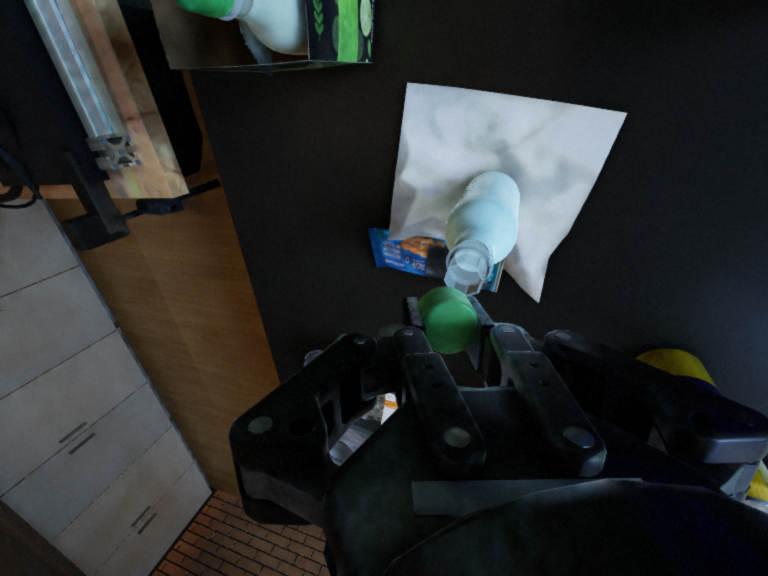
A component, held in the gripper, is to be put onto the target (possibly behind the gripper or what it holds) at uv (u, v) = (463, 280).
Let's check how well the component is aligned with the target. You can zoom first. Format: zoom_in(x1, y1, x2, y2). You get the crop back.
zoom_in(410, 250, 520, 360)
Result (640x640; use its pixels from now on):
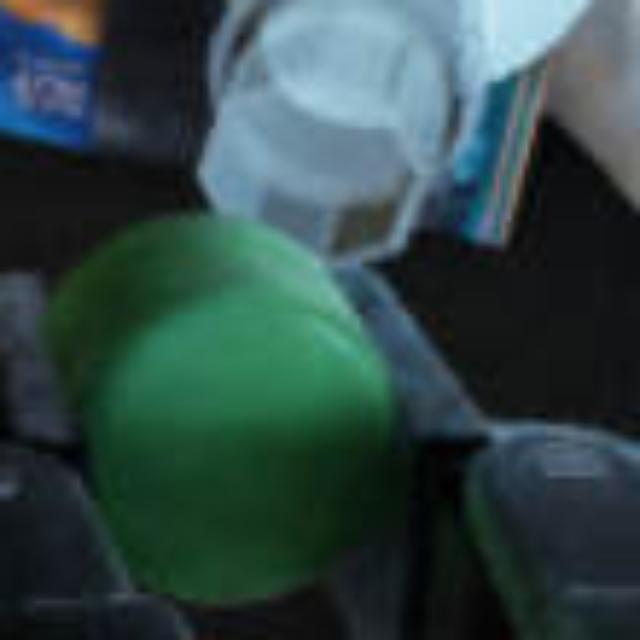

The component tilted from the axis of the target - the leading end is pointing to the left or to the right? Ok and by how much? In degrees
18 degrees left

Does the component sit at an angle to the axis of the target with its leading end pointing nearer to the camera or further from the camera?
Further

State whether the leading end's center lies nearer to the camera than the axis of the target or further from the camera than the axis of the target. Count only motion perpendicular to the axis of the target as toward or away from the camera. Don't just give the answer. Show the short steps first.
Leading end at (191, 363), target at (312, 175)
Gap along the axis ≈ 25.3 mm
Pushed straight on, it lands at (249, 212)
Its miss has a component of 55.3 px further from the camera
Scale that way ≈ 9.64 px/mm
Offset = 55.3 / 9.64 = 5.7 mm
=> Further

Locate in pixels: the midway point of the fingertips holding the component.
(159, 375)

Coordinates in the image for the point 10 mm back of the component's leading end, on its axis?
(215, 415)

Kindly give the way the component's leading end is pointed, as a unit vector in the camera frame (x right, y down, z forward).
[-0.02, -0.32, 0.95]

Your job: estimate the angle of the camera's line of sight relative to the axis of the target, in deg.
29

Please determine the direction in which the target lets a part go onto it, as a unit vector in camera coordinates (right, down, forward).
[0.35, -0.49, 0.80]

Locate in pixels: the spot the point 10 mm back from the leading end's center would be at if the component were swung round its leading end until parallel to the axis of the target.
(164, 434)

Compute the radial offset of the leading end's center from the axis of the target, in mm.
7.1
